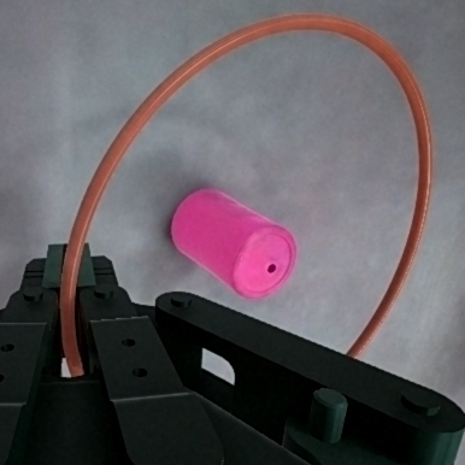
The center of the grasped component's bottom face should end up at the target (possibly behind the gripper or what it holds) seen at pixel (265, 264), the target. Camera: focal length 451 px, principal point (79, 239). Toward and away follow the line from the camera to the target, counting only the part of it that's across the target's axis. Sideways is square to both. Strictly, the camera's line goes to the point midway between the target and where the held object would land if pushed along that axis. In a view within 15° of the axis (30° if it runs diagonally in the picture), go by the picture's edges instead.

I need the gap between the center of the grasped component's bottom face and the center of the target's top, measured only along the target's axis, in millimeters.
8.7 mm
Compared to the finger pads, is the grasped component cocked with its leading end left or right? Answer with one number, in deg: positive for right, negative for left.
-22
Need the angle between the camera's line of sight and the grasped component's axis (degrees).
52 degrees
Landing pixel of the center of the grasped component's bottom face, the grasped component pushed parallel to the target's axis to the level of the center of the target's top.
(250, 255)
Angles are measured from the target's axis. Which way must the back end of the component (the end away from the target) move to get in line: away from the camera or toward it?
Toward it
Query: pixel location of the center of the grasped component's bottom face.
(268, 264)
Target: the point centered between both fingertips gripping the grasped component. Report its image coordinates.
(70, 277)
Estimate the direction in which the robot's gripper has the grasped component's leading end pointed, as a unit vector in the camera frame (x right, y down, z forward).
[-0.40, -0.33, 0.86]
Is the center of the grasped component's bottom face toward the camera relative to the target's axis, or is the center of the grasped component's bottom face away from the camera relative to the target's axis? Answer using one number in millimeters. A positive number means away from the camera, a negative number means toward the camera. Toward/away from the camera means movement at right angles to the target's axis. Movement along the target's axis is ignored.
-8.2
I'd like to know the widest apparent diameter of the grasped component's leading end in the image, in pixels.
470 px
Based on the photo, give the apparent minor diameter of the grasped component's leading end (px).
316 px
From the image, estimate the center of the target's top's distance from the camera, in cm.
17.0 cm
